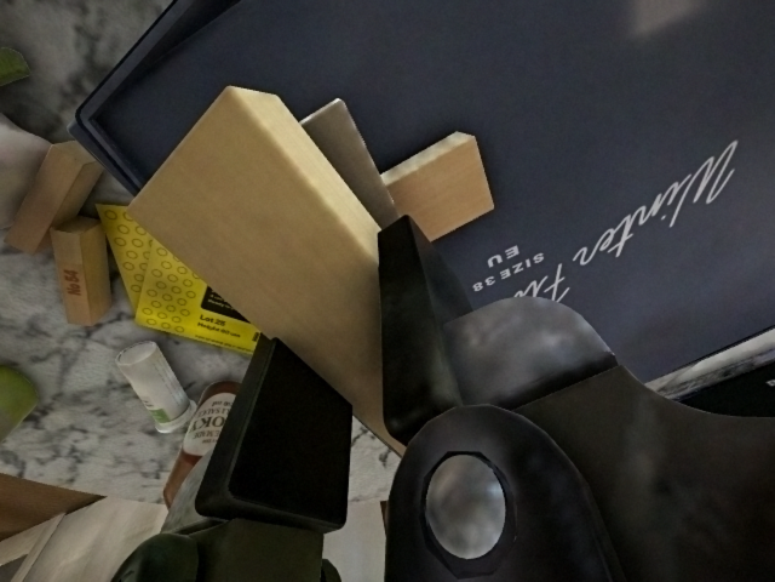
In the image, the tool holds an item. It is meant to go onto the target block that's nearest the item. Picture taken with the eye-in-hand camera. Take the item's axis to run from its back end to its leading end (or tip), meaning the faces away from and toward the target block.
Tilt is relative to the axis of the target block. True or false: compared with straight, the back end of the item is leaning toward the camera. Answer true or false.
true

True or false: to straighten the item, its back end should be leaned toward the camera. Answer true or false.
false

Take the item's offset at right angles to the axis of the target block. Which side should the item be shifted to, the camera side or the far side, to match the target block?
The far side, 2.4 mm.

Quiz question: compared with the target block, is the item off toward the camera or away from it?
Toward it

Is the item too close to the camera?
Yes.

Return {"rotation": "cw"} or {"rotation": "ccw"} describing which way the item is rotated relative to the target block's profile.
{"rotation": "ccw"}

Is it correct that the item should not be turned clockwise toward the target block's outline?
No

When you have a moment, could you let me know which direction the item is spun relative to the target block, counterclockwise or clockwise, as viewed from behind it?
Counterclockwise

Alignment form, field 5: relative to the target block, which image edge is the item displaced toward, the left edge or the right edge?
Left edge

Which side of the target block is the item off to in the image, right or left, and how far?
Left, 8.8 mm

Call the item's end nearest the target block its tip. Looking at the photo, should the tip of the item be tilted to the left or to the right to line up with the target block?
To the left.

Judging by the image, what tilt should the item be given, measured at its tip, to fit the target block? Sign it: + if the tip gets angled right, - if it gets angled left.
-12.1°
